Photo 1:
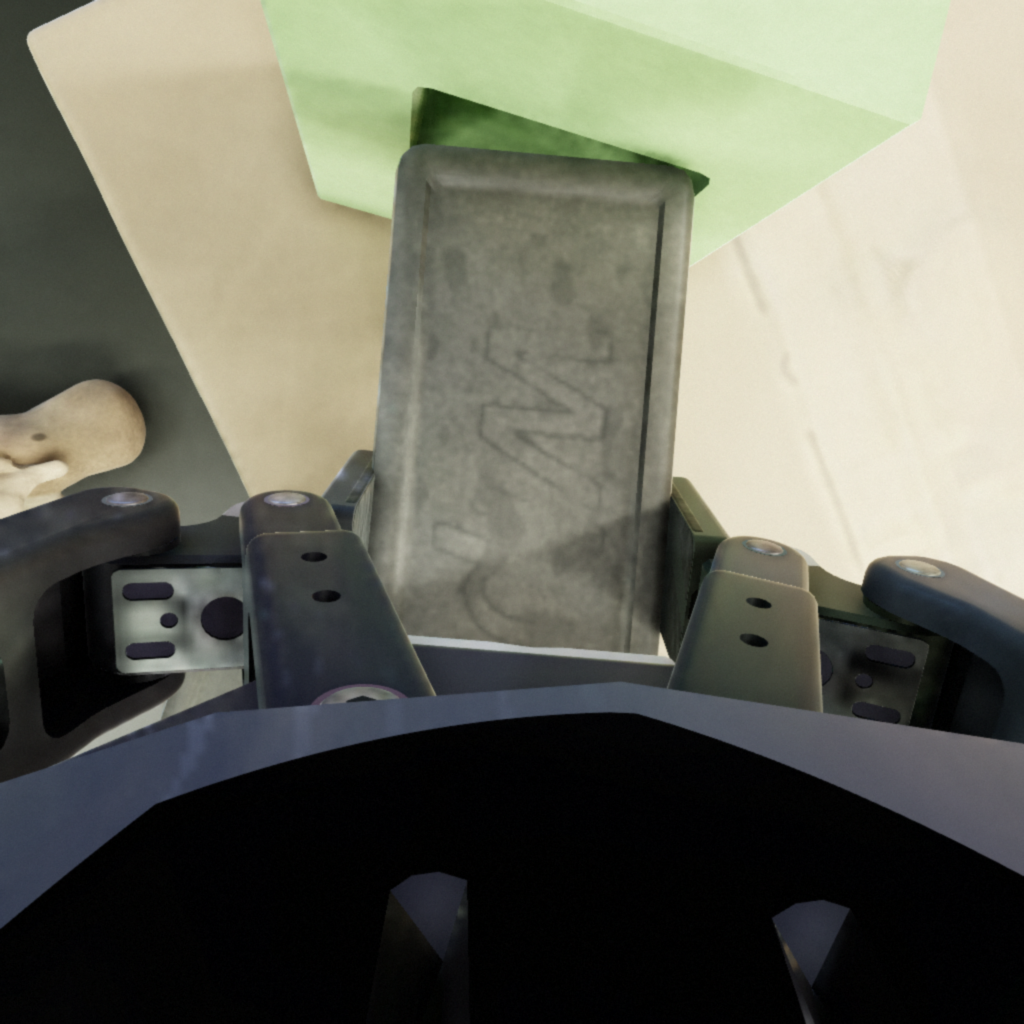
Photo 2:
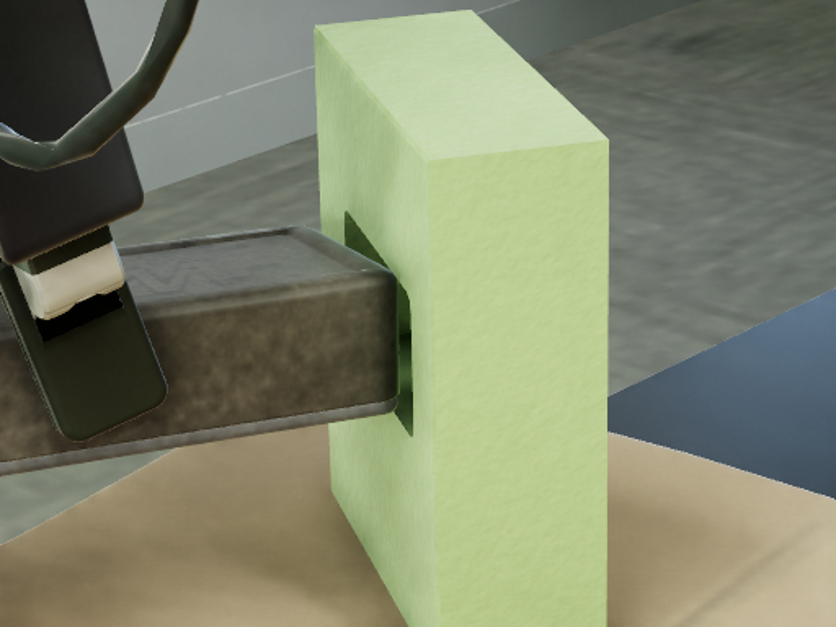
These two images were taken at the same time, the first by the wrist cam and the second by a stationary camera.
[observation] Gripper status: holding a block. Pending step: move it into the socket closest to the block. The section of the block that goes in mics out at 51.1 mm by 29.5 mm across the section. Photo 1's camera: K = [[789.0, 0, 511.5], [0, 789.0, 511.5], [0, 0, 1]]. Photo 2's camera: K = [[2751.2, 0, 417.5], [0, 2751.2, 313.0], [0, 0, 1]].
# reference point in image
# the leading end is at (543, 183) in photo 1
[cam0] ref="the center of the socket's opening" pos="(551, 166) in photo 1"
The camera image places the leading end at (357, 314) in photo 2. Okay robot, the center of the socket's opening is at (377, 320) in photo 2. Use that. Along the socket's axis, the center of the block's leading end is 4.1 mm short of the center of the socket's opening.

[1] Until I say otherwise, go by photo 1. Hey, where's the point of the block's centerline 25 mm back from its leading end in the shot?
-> (533, 319)
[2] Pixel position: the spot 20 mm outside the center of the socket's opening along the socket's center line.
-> (526, 271)
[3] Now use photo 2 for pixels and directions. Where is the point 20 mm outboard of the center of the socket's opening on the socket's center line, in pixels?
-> (283, 333)
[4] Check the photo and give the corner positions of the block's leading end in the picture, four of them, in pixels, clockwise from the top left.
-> (311, 223), (402, 272), (406, 410), (316, 352)
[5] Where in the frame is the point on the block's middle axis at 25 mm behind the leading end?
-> (243, 330)
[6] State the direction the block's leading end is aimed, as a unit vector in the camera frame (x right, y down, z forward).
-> [0.91, -0.13, 0.39]
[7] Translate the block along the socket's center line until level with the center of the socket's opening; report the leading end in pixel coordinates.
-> (376, 311)
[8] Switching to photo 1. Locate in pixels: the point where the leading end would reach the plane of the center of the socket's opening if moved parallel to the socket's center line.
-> (549, 161)
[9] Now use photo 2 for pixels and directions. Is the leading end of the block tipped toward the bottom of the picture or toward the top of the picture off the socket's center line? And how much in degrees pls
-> 1° up
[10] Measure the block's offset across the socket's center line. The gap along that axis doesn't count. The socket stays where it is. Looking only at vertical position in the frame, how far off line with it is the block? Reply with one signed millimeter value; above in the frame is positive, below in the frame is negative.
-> +1.9 mm
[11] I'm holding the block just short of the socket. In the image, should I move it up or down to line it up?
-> down
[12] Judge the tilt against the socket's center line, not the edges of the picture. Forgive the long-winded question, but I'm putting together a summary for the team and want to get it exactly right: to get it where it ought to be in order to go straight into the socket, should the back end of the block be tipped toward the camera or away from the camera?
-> Away
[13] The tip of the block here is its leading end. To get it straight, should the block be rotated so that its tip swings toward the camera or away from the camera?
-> Toward the camera
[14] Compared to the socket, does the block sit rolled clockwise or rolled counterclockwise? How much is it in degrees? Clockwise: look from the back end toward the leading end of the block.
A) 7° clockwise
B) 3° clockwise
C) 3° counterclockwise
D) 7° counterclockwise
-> D
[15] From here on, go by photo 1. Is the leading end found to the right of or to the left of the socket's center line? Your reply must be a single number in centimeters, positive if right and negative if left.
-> -0.05
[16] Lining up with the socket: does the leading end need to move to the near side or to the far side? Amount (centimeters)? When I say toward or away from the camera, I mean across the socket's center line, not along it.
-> 0.18 cm to the far side
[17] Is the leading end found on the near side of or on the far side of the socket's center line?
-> near side
